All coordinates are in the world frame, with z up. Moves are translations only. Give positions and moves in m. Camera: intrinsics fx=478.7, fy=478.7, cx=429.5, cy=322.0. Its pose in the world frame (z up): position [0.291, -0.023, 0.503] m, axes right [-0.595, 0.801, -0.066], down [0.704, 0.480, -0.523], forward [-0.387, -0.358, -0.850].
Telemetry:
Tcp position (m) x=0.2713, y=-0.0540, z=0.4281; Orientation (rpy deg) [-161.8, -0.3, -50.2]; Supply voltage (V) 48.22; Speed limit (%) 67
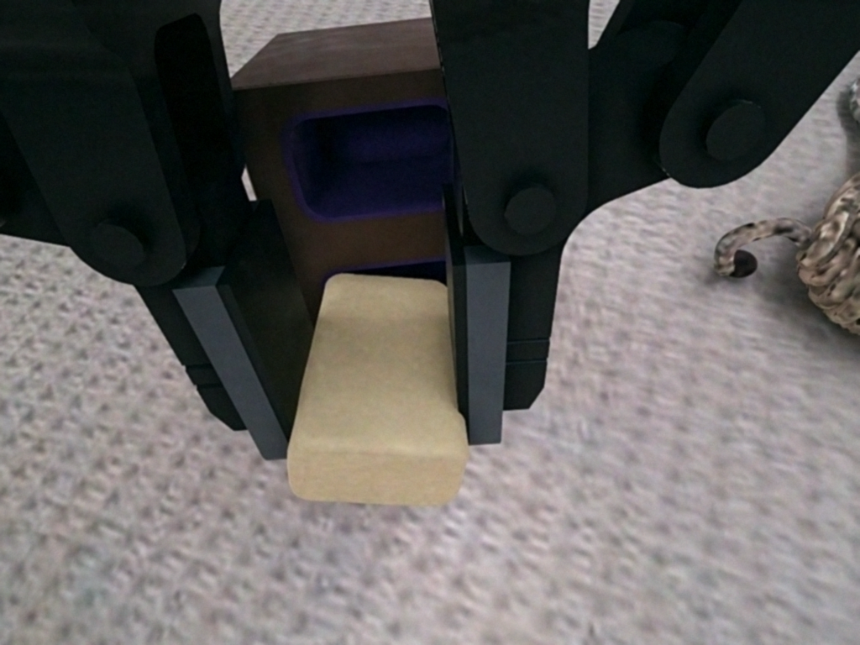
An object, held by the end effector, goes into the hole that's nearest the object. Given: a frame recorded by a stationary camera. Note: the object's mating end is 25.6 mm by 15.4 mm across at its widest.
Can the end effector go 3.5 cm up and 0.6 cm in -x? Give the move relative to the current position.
x=-0.0060, y=0.0000, z=0.0350

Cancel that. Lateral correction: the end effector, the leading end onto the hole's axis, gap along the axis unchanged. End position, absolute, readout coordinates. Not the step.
x=0.2698, y=-0.0522, z=0.4278
